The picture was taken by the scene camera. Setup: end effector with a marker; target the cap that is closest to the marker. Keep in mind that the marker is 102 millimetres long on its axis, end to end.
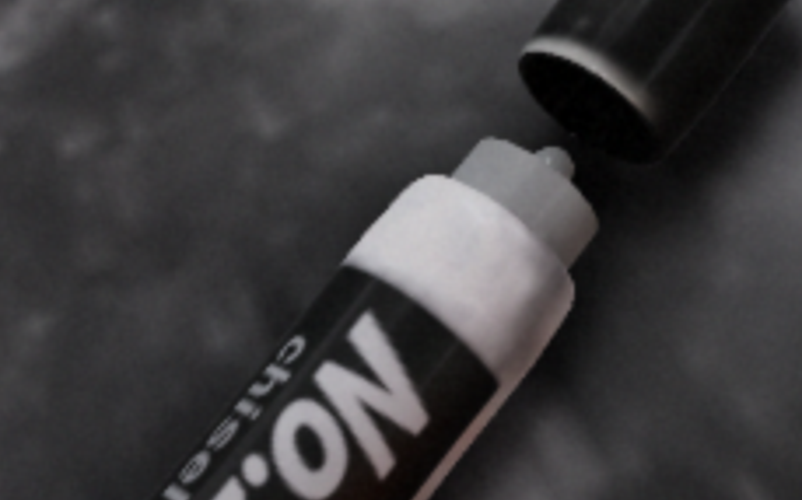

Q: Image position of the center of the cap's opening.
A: (587, 109)
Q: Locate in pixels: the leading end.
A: (564, 152)
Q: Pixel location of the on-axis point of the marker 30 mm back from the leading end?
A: (355, 414)
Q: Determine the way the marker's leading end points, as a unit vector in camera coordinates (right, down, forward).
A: [0.66, -0.69, 0.30]
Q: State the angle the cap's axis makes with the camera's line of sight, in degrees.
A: 67 degrees
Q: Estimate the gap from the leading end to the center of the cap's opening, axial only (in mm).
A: 4.0 mm
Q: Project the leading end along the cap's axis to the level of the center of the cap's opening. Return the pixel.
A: (589, 119)
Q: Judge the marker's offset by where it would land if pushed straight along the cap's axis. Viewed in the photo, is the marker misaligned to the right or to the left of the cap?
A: Right
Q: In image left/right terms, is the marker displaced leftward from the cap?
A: No
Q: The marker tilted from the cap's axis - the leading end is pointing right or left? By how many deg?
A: 0 degrees
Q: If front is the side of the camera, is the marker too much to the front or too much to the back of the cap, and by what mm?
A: Too much to the back, 1.7 mm.
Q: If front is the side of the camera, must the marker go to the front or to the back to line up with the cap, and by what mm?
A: To the front, 1.7 mm.
